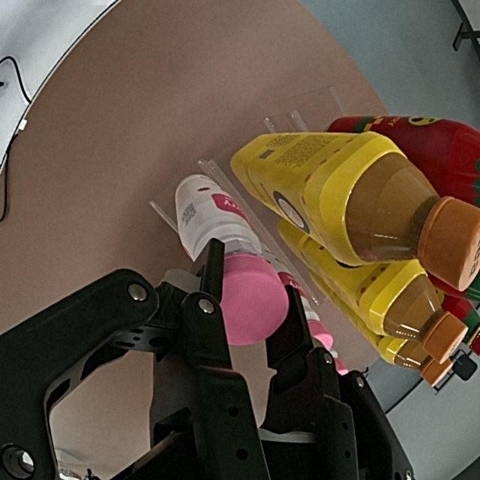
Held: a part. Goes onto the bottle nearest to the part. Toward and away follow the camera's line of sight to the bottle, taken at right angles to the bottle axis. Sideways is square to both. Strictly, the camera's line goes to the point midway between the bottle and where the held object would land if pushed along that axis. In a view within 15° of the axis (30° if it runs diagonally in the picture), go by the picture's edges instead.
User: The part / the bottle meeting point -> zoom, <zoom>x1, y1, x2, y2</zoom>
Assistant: <zoom>160, 200, 310, 350</zoom>
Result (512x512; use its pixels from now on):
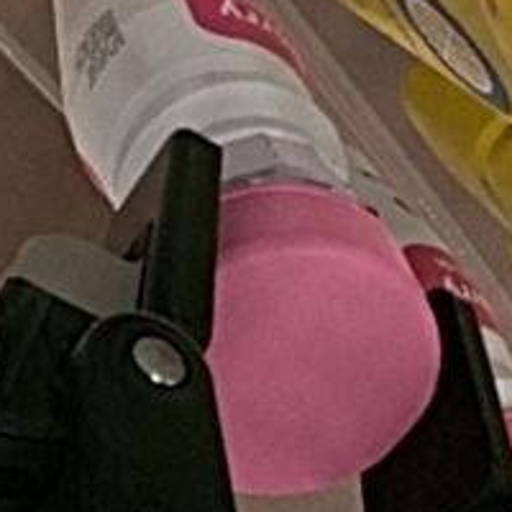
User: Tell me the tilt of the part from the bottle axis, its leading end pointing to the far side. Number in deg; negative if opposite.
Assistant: 8
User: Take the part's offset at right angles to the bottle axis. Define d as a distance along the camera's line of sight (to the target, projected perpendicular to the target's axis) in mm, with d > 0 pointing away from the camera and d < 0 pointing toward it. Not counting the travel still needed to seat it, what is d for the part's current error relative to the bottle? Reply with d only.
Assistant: -1.4
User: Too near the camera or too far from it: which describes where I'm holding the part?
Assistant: Too near the camera.
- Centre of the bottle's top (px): (271, 263)
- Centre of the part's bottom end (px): (271, 307)
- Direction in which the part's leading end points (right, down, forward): [-0.12, -0.31, 0.94]
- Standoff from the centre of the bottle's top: 11.4 mm
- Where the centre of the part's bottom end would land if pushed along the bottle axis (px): (251, 265)
